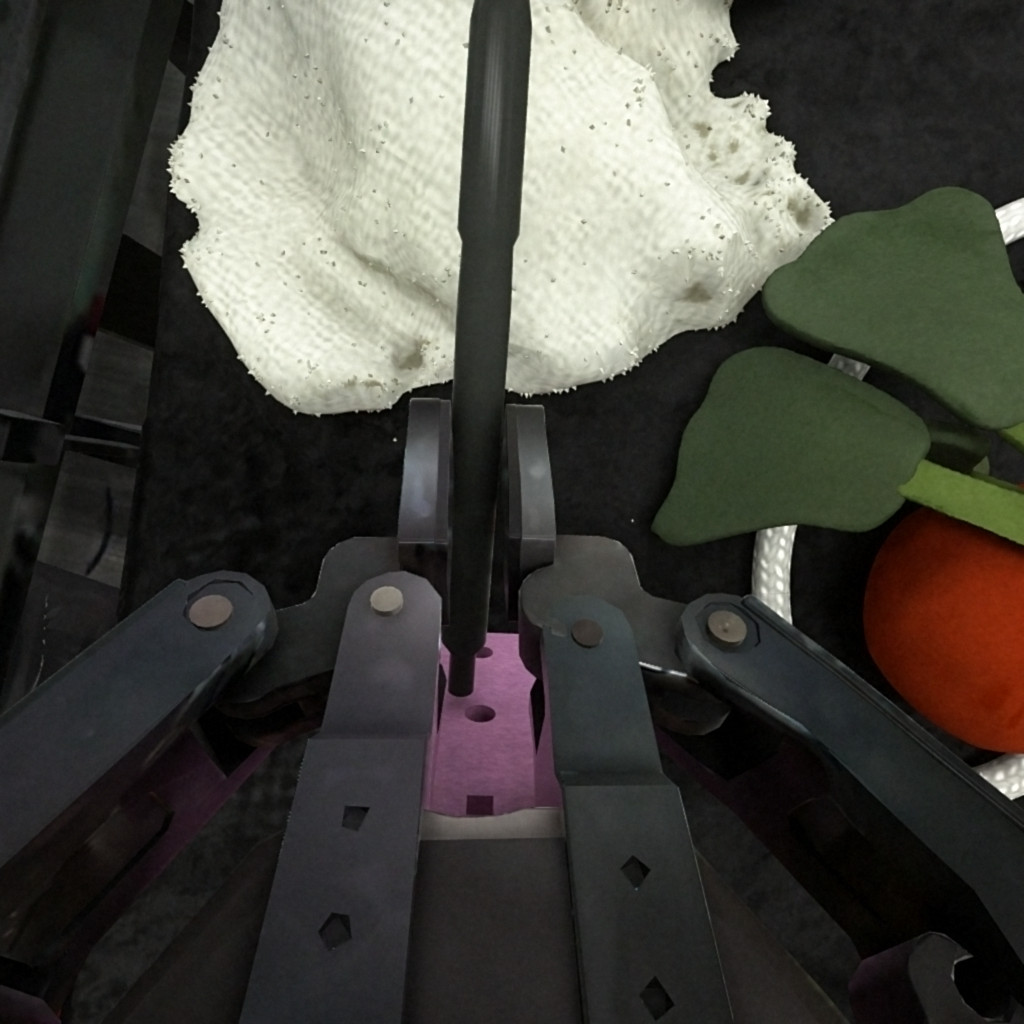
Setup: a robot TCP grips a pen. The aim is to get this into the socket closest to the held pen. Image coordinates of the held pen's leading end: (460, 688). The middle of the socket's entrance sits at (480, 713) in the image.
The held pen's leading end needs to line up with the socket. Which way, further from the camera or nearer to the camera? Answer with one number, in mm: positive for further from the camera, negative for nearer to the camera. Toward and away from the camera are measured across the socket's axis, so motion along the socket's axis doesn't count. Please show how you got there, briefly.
Leading end at (460, 688), socket at (480, 713)
Gap along the axis ≈ 4.1 mm
Pushed straight in, it lands at (459, 704)
Its miss has a component of 7.6 px further from the camera
Scale that way ≈ 2.46 px/mm
Offset = 7.6 / 2.46 = 3.1 mm
So: -3.1
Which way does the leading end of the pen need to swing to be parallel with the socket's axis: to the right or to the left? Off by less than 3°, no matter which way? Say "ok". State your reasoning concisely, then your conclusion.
Leading end at (460, 688)
50 mm back along its center line: (473, 480)
If it were straight, that would be at (472, 474)
The difference has a component of 2.2 px to the right
At about 4.9 px/mm, that's 2.2 / 4.9 = 0.4 mm
Its tail end leans asin(0.4 / 50) = 0° that way
So: ok
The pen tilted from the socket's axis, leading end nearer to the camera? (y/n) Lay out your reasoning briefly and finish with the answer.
If it were straight, the pen would be seen about 59° from end-on
It's seen about 54° from end-on
Its tail end leans 59 - 54 = 5° nearer to the camera, so its leading end points further from the camera
So: no
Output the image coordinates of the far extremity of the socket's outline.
(480, 704)
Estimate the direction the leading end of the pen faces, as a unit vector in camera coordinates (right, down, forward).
[-0.08, 0.93, 0.35]
